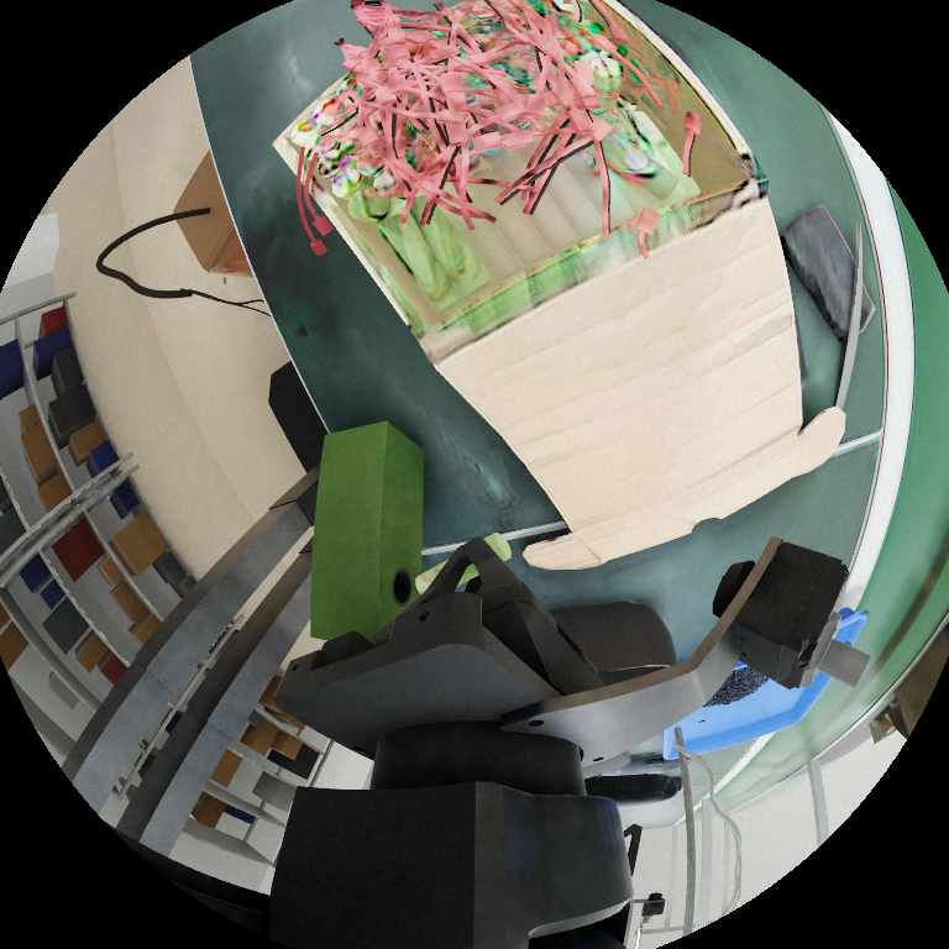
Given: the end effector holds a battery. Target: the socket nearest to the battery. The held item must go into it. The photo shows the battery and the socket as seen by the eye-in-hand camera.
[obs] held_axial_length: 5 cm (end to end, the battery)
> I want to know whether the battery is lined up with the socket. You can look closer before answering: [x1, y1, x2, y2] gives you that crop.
[370, 520, 500, 650]
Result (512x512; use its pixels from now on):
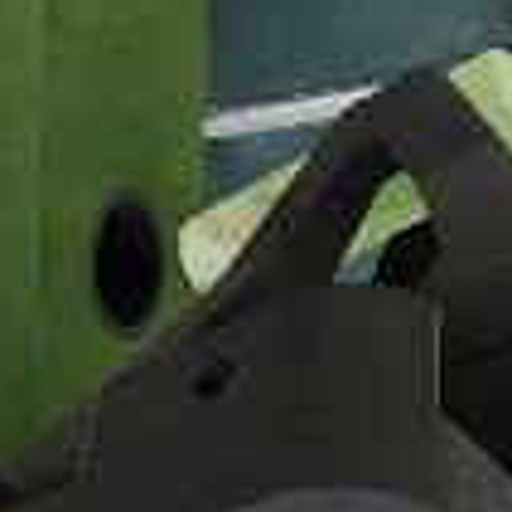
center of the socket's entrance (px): (128, 264)
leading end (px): (208, 270)
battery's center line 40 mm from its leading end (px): (460, 133)
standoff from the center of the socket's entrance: 9.6 mm
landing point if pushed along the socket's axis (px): (145, 268)
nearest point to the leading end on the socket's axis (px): (192, 265)
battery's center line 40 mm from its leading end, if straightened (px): (501, 269)

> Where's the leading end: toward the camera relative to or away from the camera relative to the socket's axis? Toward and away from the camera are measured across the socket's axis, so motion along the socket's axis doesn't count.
away
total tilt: 25°
